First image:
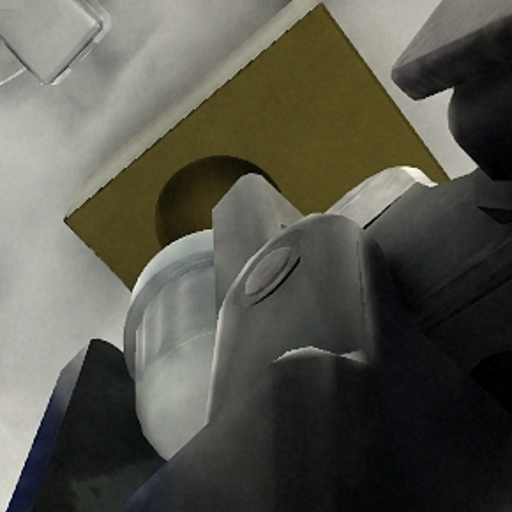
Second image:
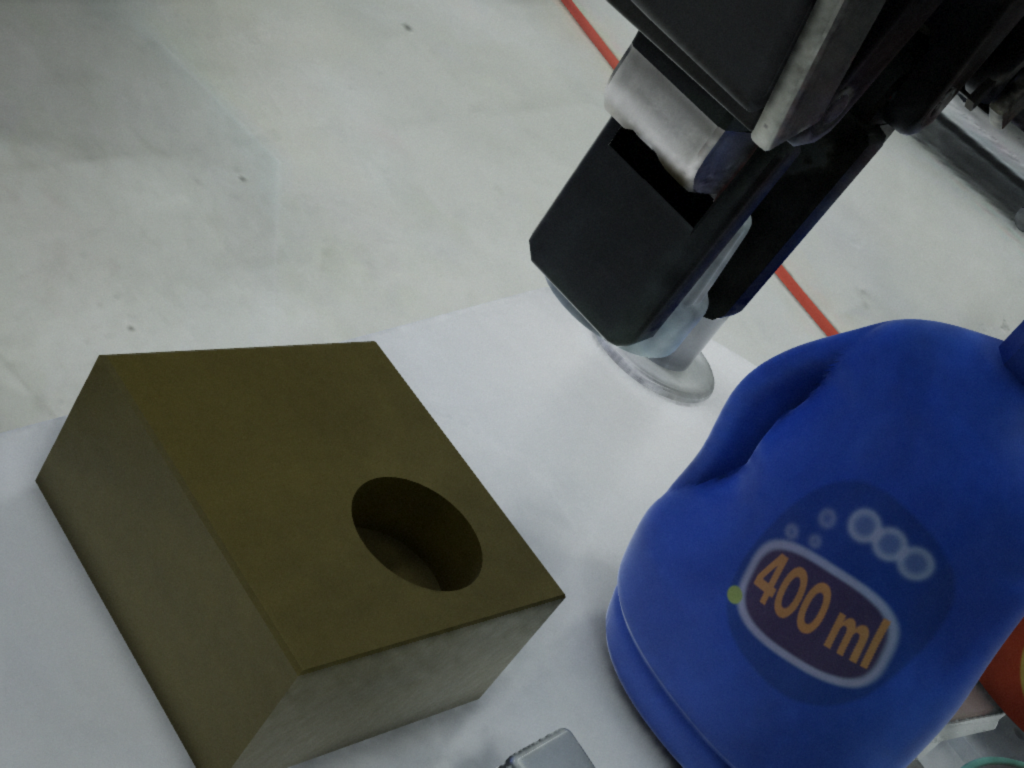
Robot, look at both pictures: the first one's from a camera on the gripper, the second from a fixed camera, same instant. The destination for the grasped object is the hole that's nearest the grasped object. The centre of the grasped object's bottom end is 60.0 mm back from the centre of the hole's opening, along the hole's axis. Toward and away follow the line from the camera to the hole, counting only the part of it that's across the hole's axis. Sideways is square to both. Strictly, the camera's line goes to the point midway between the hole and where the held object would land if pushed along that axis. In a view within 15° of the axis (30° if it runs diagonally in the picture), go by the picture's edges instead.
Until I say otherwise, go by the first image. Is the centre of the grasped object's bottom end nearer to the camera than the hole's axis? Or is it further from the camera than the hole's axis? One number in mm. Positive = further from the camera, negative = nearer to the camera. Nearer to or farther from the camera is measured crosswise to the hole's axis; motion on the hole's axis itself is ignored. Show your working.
The first image: leading end at [224, 317], hole at [220, 221]
The second image: leading end at [609, 302], hole at [418, 532]
Let g be the gap along the axis, d the offset away from the first image's camera, and s the offset to the right in the first image
s ≈ -0.1 mm
In the first image it looks 12.5 mm out along the axis: 0.3 g + 0.95 d = 12.5
In the second image it looks 44.7 mm out along the axis: 0.8 g + 0.55 d - 0.24 s = 44.7
Solving: g = 59.8 mm, d = -5.7 mm
=> -5.7

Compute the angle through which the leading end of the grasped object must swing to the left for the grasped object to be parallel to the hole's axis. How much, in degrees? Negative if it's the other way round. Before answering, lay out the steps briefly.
Leading end at [224, 317]
10 mm back along its center line: [225, 351]
If it were straight, that would be at [225, 352]
The difference has a component of 0.1 px to the right
At about 8.39 px/mm, that's 0.1 / 8.39 = 0.0 mm
Its tail end leans asin(0.0 / 10) = 0° that way
=> 0
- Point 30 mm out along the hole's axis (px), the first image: [223, 276]
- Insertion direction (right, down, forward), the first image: [-0.04, -0.41, 0.91]
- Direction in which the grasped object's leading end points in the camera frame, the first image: [-0.04, -0.40, 0.92]
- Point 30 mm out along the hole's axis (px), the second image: [505, 414]
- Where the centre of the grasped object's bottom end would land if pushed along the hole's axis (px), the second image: [418, 556]
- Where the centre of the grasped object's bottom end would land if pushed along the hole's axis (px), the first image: [219, 191]
